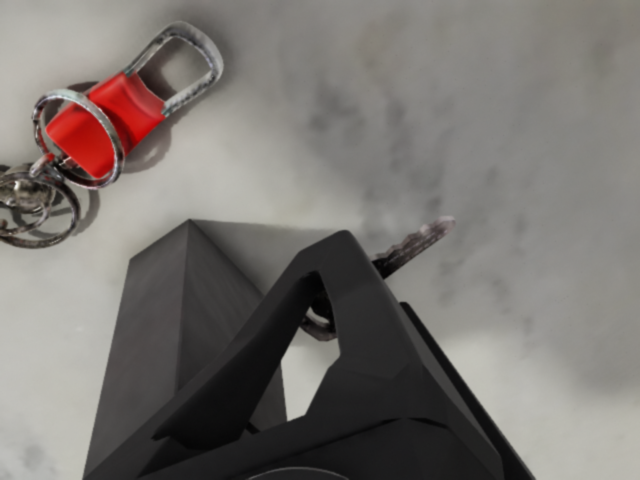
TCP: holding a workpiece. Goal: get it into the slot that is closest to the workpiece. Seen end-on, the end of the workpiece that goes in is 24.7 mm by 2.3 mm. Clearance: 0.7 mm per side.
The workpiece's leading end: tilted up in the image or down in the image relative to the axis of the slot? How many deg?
down, 1°
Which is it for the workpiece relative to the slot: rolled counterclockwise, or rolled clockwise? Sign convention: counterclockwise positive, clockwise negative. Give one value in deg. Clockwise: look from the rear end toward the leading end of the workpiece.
1
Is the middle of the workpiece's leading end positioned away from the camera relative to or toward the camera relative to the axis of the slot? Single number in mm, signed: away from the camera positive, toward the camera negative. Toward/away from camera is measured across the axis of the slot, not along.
-0.8
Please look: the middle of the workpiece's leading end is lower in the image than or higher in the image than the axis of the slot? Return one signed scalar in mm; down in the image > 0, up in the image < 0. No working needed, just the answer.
-12.3
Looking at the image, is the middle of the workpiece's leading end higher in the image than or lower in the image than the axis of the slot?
higher
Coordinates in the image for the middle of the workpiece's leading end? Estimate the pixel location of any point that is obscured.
(296, 322)
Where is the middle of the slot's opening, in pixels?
(237, 416)
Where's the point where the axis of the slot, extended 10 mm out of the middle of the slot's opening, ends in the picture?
(268, 397)
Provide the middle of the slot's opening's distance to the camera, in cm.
17.3 cm
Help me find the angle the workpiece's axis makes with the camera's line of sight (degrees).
73°
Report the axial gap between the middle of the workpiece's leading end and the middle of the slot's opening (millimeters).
26.5 mm
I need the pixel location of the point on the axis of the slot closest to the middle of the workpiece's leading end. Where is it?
(322, 365)
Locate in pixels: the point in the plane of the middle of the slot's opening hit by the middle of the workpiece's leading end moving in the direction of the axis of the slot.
(211, 374)
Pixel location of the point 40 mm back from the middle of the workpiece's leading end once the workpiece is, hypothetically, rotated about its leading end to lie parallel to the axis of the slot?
(435, 237)
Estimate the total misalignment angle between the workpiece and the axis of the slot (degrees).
2°
